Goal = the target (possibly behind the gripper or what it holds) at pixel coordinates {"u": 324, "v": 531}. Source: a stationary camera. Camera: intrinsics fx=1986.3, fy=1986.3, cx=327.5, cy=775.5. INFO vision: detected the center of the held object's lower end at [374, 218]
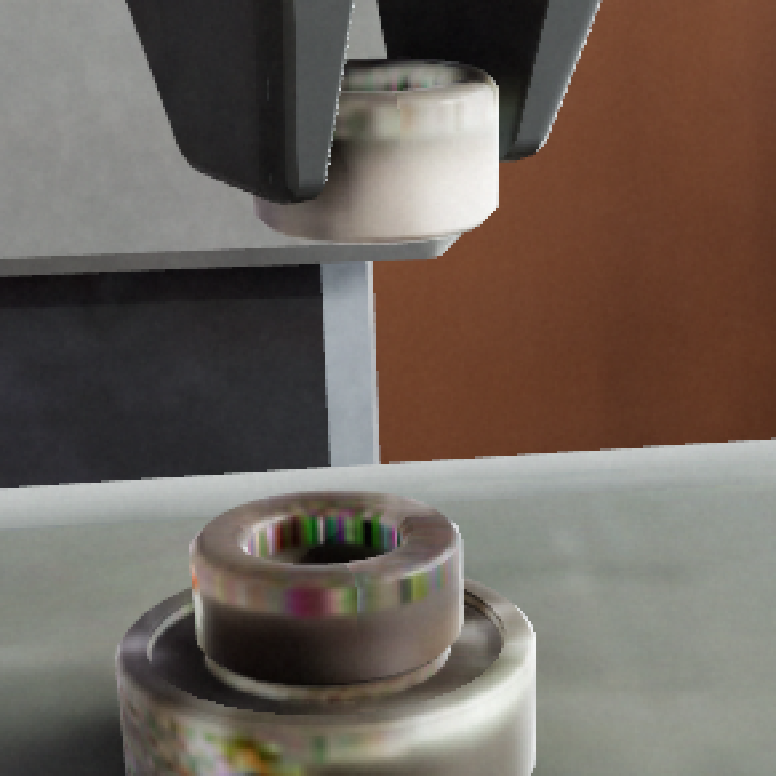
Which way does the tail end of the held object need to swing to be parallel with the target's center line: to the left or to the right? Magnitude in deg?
left, 1°
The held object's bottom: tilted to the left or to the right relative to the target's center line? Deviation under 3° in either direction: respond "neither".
neither
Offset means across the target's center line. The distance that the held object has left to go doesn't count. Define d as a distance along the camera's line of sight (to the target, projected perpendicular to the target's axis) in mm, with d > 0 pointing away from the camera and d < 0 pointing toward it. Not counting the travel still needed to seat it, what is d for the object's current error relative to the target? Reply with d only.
2.8
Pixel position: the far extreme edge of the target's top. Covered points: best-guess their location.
[324, 485]
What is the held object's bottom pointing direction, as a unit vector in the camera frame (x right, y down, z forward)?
[0.03, 0.88, 0.48]
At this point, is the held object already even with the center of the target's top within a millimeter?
no
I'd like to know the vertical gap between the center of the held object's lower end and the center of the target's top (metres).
0.0206 m
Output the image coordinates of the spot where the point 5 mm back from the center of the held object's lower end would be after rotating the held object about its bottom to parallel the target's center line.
[371, 140]
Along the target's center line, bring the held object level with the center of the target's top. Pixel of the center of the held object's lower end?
[384, 514]
